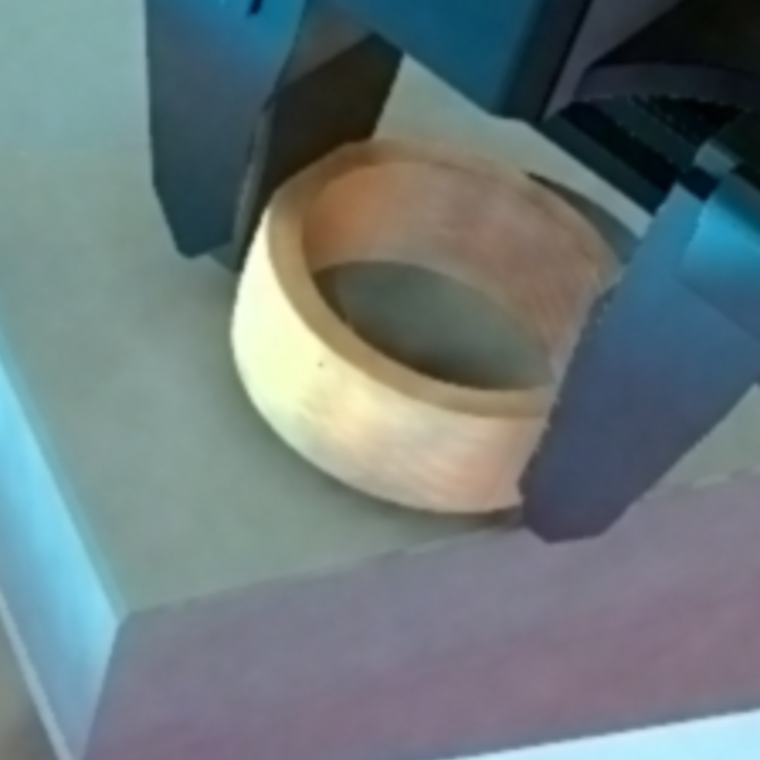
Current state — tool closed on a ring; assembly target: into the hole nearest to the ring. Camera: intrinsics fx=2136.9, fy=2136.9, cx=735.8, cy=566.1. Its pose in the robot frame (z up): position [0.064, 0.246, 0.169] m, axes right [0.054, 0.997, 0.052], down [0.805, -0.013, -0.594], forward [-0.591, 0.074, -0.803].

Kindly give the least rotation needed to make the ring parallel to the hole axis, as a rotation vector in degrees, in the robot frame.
[2, 3, -1]
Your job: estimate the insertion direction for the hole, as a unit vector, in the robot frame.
[0.00, -0.31, -0.95]
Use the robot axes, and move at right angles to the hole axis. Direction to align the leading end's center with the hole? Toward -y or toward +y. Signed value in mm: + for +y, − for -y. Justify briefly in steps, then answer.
Move to the right ≈ 6.9 mm, along [0.26, 0.92, -0.30]
Move further from the camera ≈ 17.9 mm, along [-0.97, 0.25, -0.08]
y: 6.9 × 0.92 + 17.9 × 0.25 = 10.8 mm
=> 10.8
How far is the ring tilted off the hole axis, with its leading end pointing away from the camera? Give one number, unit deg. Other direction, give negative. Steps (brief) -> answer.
If it were straight, the ring would be seen about 43° from end-on
It's seen about 47° from end-on
Its tail end leans 47 - 43 = 4° further from the camera, so its leading end points nearer to the camera
=> -4
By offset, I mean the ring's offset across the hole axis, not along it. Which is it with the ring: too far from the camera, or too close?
Too close to the camera, 17.9 mm.
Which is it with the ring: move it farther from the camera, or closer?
Move it farther from the camera, 17.9 mm.
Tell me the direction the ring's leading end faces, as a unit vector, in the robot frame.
[0.06, -0.34, -0.94]
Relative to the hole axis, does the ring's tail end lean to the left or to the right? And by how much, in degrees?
Right, 1°
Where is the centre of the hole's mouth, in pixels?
[515, 296]
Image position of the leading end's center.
[416, 369]
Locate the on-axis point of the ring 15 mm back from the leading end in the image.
[458, 271]
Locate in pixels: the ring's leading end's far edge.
[463, 259]
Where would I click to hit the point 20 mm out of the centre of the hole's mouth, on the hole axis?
[568, 172]
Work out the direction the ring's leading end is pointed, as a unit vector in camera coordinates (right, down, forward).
[-0.39, 0.61, 0.69]
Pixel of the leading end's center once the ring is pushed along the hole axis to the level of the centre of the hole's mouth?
[413, 379]
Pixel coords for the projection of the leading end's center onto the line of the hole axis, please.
[519, 286]
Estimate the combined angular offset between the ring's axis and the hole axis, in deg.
4°
